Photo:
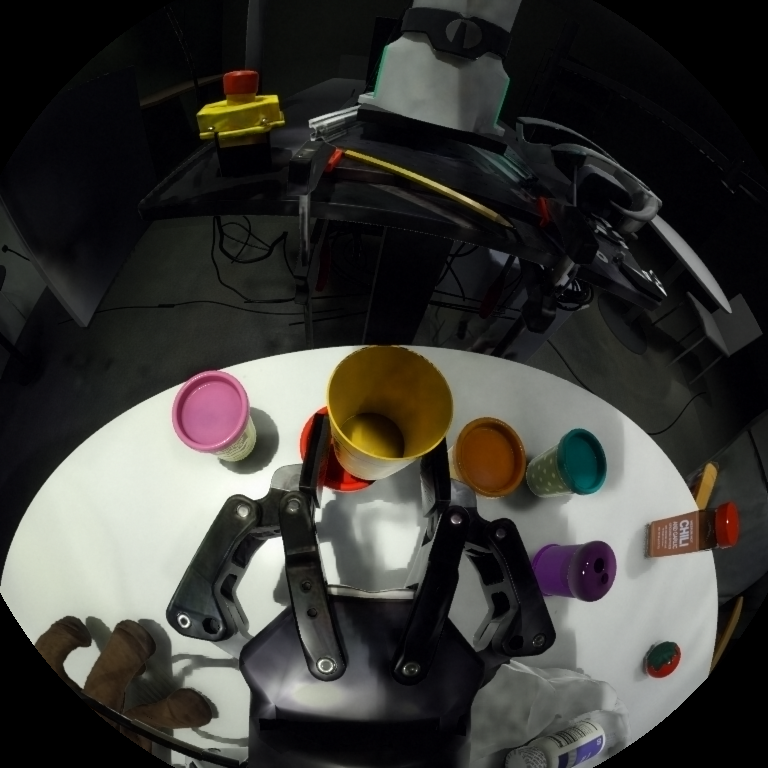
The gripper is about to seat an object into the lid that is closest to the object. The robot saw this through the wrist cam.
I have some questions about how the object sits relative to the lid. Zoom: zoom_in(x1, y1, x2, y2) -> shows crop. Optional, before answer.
zoom_in(290, 300, 520, 530)
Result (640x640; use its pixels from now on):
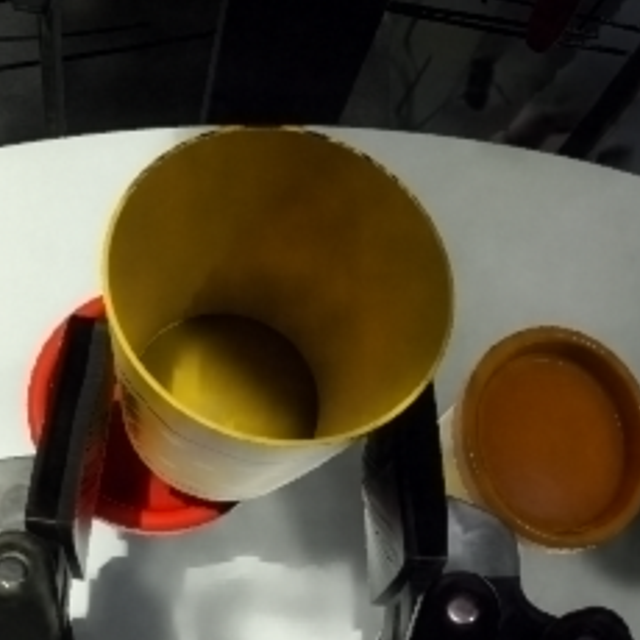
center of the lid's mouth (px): (157, 401)
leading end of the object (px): (222, 404)
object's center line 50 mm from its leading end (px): (278, 288)
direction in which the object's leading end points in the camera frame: [-0.19, 0.49, 0.85]
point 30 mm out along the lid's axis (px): (167, 351)
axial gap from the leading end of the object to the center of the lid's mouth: 8.9 mm
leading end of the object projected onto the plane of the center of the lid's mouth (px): (217, 417)
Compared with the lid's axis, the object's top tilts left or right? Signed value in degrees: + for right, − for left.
1
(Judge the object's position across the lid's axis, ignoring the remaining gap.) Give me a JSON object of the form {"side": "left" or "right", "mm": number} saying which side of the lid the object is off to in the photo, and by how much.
{"side": "right", "mm": 11.9}
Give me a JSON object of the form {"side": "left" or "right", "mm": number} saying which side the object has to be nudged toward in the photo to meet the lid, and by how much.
{"side": "left", "mm": 11.9}
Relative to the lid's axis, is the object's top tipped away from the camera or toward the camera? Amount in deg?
away, 3°
